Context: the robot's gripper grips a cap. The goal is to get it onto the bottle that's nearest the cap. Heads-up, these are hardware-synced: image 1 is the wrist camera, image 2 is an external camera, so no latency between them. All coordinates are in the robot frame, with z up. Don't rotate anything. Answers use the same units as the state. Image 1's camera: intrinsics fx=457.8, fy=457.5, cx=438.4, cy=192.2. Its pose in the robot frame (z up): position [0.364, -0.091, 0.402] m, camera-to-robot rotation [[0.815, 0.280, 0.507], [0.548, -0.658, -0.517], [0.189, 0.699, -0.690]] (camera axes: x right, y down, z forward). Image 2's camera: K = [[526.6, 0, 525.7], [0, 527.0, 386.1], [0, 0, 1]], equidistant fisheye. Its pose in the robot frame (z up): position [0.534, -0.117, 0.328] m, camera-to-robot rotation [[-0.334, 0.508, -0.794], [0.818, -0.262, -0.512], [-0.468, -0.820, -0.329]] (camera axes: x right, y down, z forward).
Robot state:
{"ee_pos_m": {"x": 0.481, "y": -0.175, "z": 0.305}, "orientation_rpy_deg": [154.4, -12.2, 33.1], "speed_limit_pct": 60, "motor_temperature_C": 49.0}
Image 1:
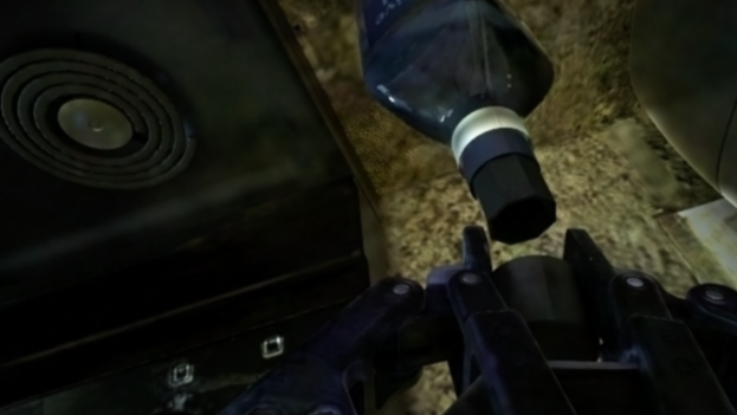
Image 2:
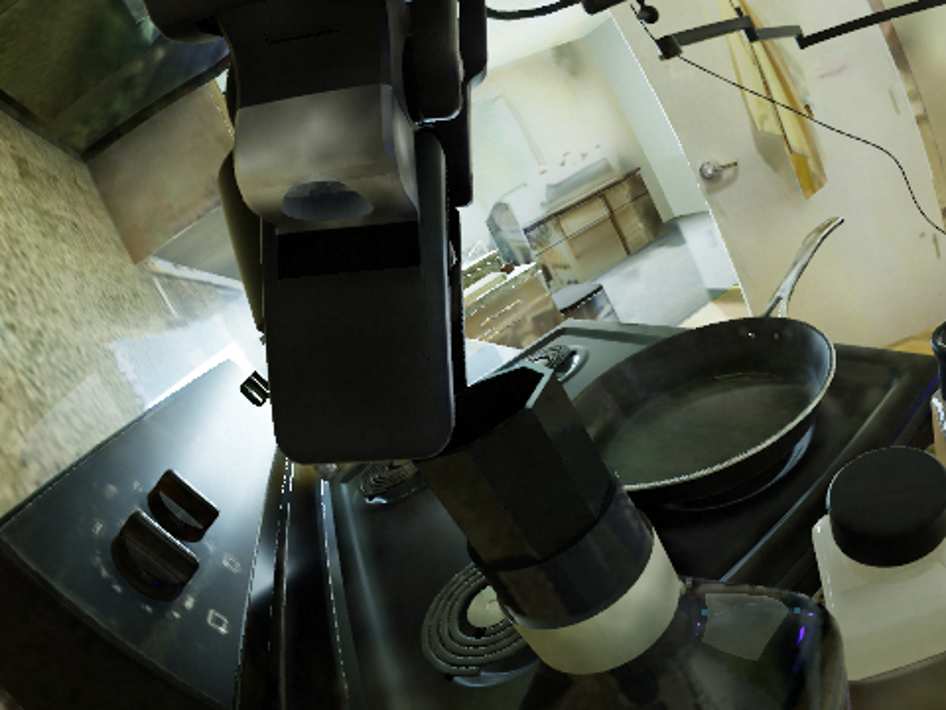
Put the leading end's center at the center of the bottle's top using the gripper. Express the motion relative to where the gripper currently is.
{"x": -0.001, "y": 0.008, "z": -0.024}
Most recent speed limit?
60%
